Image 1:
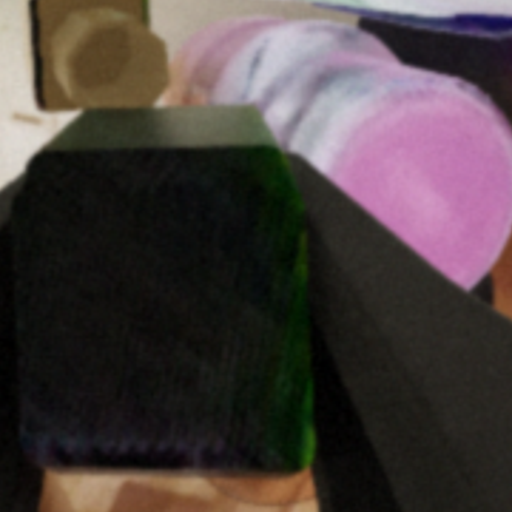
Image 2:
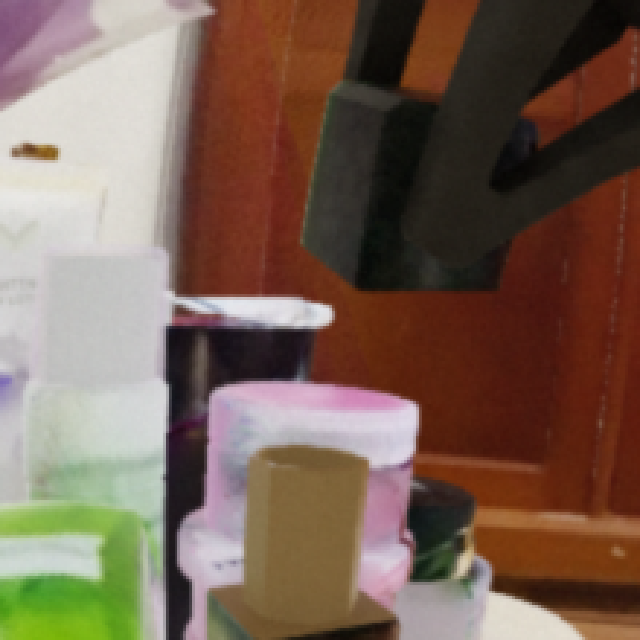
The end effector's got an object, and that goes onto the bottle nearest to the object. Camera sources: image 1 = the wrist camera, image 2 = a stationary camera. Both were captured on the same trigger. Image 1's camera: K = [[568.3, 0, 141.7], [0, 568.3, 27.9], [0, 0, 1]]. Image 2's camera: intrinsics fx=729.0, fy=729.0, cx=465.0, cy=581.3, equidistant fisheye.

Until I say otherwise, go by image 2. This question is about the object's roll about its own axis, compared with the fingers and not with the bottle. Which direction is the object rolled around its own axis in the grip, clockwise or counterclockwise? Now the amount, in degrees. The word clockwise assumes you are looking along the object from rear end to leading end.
1 deg clockwise

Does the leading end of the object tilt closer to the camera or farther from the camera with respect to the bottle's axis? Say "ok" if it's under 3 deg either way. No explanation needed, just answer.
farther

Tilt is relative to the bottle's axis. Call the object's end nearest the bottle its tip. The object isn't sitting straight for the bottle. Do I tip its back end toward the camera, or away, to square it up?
Away

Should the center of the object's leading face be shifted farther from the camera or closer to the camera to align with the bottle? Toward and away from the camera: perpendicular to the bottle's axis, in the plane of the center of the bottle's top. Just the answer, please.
closer

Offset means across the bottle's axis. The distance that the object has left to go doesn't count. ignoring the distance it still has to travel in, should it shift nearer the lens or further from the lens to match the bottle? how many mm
nearer the lens, 6 mm
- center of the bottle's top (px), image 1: (119, 71)
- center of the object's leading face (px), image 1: (171, 209)
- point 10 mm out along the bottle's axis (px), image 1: (130, 80)
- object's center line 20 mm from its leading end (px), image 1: (165, 265)
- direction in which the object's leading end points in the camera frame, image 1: [0.09, 0.00, 1.00]
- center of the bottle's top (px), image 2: (310, 457)
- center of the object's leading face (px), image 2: (398, 264)
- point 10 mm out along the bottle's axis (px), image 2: (314, 405)
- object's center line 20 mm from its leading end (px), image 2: (421, 166)
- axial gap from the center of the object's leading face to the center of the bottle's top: 38 mm
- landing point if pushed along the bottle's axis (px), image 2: (375, 456)
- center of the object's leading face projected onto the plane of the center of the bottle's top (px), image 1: (116, 136)

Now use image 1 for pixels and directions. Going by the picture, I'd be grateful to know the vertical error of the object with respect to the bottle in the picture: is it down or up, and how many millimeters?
Down, 14 mm

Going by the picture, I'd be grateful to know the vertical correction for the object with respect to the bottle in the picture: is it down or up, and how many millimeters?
Up, 14 mm
